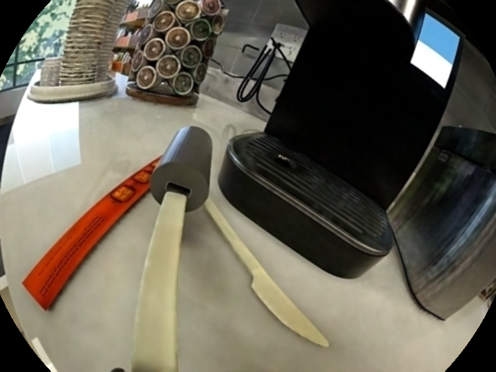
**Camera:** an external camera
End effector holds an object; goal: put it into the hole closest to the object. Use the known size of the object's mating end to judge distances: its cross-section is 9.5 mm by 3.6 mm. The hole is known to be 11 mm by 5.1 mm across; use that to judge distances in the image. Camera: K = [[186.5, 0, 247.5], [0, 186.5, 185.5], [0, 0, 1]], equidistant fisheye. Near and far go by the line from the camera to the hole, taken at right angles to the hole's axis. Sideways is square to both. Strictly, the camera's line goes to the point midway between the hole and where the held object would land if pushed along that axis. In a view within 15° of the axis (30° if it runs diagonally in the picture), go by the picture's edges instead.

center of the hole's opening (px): (178, 189)
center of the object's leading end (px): (176, 195)
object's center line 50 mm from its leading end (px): (156, 311)
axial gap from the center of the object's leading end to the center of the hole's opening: 0.4 cm
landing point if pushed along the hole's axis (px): (177, 189)
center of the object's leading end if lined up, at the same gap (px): (176, 195)
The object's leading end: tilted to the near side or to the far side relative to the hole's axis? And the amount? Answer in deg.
far side, 5 degrees
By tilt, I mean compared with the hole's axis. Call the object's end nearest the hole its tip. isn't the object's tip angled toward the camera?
no
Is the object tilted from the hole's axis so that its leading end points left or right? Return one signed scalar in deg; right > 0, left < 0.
-1
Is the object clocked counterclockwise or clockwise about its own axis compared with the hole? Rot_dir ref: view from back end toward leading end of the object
counterclockwise
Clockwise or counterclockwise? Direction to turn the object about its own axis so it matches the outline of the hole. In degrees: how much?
clockwise, 7 degrees
